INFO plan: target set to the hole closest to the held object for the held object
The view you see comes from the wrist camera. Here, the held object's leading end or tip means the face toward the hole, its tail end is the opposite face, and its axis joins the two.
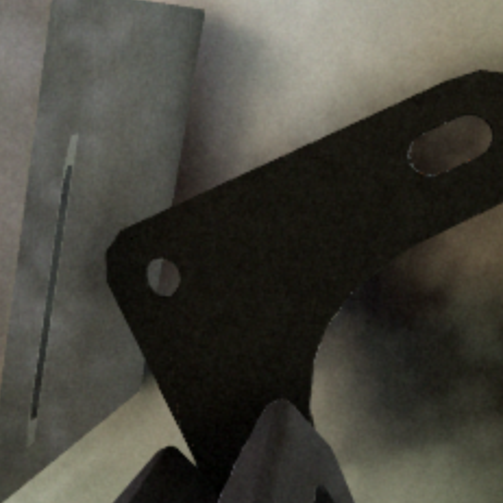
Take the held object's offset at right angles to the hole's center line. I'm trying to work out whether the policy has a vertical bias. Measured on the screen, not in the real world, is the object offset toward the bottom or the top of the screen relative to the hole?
Top

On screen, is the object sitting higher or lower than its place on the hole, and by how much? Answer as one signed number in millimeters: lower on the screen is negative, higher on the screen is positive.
+10 mm

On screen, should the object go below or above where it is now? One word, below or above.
below

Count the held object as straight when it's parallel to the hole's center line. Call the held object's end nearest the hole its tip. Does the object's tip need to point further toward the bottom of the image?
Yes

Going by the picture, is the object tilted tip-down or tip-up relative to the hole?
tip-up

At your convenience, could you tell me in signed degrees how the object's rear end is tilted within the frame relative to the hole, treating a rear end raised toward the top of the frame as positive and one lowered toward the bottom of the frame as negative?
-7°

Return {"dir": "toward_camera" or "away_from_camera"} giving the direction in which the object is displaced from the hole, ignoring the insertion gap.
{"dir": "away_from_camera"}

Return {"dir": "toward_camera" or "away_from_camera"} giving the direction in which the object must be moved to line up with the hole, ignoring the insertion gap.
{"dir": "toward_camera"}

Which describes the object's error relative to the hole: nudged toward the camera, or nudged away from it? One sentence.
It's nudged away from the camera.
